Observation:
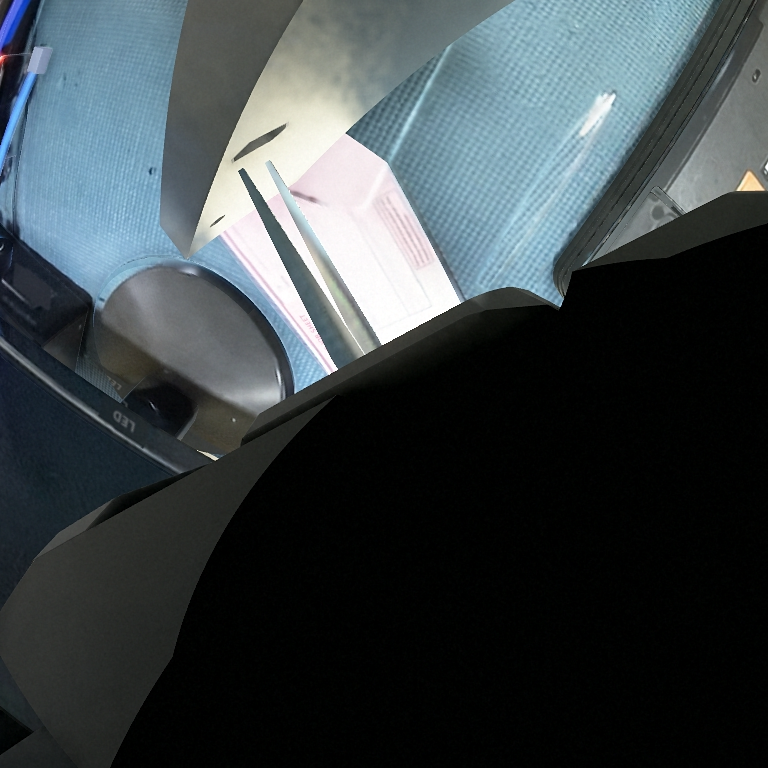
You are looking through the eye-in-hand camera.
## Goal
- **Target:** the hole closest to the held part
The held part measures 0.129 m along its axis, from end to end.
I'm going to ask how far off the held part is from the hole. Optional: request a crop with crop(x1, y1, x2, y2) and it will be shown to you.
crop(140, 100, 360, 320)
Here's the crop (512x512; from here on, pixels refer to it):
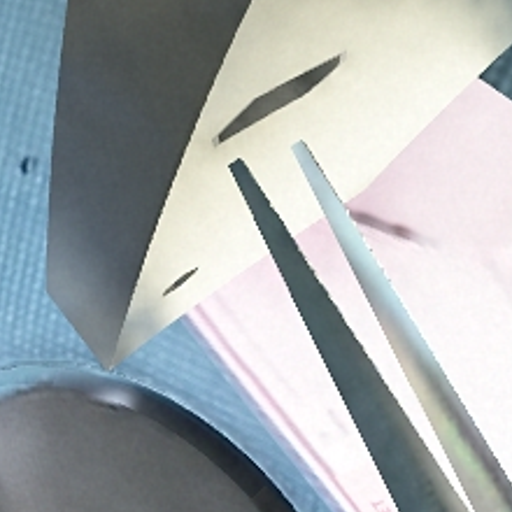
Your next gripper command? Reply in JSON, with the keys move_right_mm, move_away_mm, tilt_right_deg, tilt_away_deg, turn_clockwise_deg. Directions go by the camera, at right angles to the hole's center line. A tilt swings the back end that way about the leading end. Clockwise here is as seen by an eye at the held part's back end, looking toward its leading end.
{"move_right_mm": 4.6, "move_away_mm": 0.1, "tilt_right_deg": 6, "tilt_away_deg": 15, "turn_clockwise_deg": 0}
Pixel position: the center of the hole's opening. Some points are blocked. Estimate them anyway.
(279, 97)
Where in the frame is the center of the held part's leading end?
(265, 151)
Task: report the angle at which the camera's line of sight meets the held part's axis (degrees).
63
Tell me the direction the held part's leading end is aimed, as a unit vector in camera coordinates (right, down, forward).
[-0.49, -0.85, -0.17]
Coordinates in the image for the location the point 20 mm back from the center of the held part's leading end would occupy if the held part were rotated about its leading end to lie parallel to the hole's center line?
(372, 294)
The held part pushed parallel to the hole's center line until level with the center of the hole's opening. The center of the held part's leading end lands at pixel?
(244, 123)
